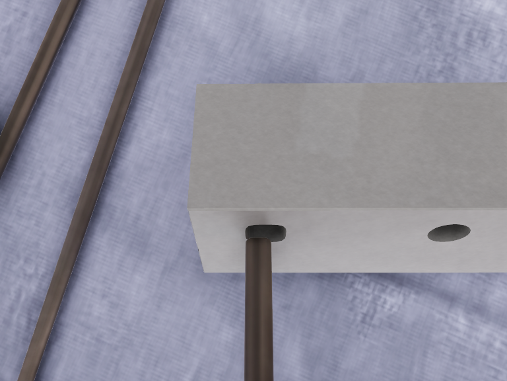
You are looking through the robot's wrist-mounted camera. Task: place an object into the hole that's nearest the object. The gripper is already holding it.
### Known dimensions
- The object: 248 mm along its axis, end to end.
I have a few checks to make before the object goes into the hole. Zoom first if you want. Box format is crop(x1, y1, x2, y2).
crop(150, 190, 340, 380)
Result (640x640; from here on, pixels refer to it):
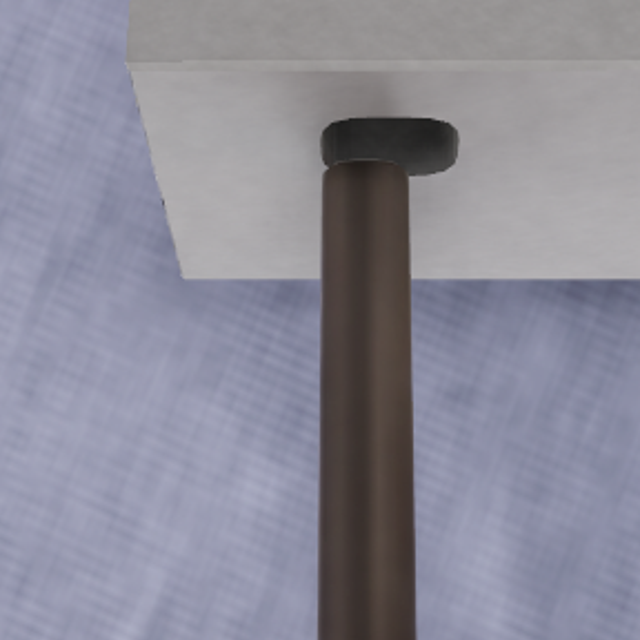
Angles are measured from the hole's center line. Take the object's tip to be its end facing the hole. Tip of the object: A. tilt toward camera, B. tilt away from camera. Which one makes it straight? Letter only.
A
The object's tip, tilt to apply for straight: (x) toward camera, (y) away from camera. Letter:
x
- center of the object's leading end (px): (365, 175)
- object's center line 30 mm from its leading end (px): (366, 600)
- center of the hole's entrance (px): (389, 147)
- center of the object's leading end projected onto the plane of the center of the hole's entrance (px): (365, 158)
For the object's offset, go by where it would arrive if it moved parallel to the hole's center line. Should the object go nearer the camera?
Yes
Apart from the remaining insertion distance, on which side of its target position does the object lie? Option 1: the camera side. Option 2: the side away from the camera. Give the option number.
2
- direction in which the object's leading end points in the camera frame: [0.00, -0.83, 0.55]
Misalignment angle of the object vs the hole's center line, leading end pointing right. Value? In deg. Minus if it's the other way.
0
